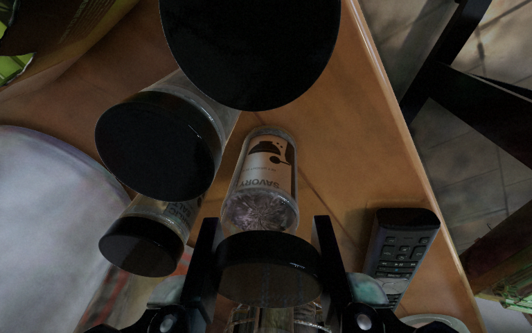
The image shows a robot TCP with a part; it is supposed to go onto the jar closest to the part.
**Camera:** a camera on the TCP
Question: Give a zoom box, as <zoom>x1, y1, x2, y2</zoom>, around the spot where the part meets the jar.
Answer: <zoom>190, 133, 390, 333</zoom>
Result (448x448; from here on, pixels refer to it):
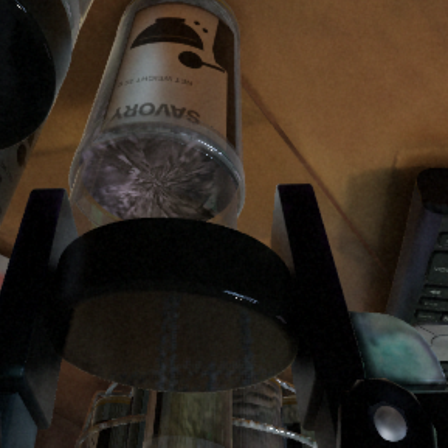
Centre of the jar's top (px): [155, 197]
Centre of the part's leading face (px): [173, 283]
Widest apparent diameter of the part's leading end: 234 px
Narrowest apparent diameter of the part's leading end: 116 px
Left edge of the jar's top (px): [67, 185]
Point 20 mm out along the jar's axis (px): [144, 272]
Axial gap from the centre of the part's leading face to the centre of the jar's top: 26.0 mm
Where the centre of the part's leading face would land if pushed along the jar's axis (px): [183, 180]

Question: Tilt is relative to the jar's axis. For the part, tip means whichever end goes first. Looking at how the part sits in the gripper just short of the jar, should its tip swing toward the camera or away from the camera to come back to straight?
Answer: Its tip should swing 4° away from the camera.

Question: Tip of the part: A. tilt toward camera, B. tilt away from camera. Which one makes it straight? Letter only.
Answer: B

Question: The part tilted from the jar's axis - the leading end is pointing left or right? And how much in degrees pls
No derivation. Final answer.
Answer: 2° left

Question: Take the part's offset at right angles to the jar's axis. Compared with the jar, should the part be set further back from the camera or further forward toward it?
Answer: Further back

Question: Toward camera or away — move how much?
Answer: 7.4 mm away from the camera.
